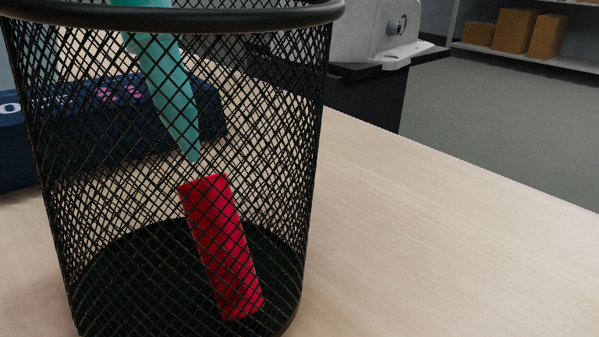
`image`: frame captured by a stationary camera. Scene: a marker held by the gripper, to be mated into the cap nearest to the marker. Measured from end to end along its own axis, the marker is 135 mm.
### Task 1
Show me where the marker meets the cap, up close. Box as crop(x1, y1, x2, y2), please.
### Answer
crop(120, 50, 290, 220)
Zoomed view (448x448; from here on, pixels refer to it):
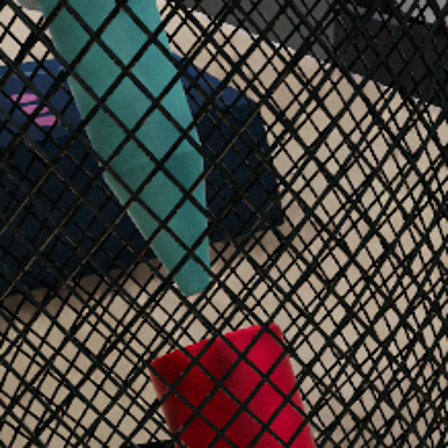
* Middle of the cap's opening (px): [213, 343]
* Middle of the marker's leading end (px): [198, 293]
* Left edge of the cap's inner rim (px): [156, 361]
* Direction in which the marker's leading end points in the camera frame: [0.30, 0.95, 0.11]
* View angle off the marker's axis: 88.9°
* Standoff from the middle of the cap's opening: 4.8 mm
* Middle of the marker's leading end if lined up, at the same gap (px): [200, 306]
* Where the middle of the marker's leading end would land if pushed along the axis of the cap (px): [211, 334]
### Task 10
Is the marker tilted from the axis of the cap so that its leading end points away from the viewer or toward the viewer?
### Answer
Away
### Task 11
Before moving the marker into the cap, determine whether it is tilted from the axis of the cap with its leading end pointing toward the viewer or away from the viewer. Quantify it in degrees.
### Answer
9.0° away
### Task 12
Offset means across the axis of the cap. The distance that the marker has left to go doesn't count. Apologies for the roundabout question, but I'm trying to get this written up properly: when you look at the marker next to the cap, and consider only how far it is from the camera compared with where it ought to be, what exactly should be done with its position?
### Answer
Move it farther from the camera
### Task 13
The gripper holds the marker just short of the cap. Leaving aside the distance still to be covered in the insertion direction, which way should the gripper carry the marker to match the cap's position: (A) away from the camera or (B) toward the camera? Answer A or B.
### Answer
A
